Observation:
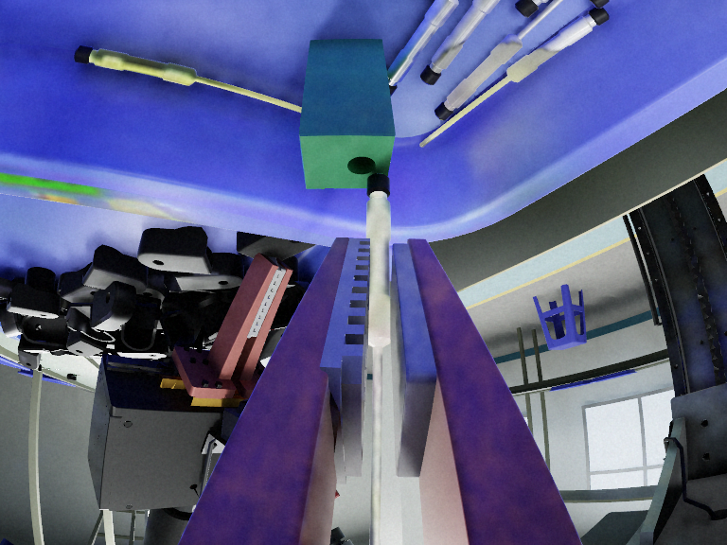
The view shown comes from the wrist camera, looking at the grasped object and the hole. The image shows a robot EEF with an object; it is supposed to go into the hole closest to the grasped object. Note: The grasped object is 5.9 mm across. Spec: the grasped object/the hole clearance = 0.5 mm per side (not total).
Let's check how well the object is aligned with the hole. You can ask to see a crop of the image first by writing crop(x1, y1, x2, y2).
crop(320, 140, 480, 300)
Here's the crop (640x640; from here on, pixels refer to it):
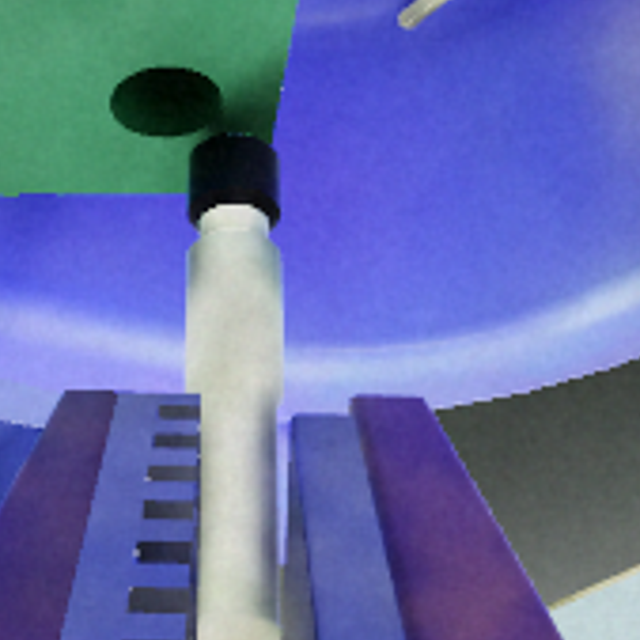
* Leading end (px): (233, 154)
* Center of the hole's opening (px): (166, 103)

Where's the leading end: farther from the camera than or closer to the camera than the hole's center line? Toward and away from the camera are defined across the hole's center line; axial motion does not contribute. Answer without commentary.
Farther

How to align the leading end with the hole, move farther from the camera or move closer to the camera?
Closer
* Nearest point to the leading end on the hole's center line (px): (166, 117)
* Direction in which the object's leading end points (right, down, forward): [0.02, -0.91, 0.40]
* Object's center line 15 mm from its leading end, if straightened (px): (248, 356)
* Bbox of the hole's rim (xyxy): [109, 66, 223, 137]
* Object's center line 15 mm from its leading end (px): (234, 354)

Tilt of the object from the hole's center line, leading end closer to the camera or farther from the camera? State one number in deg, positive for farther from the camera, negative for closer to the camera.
+1
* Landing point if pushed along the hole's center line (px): (232, 139)
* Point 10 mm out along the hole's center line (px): (171, 233)

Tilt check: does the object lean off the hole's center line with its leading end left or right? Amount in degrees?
3° right

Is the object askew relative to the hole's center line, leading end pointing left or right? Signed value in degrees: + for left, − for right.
-3
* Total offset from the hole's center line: 6 mm
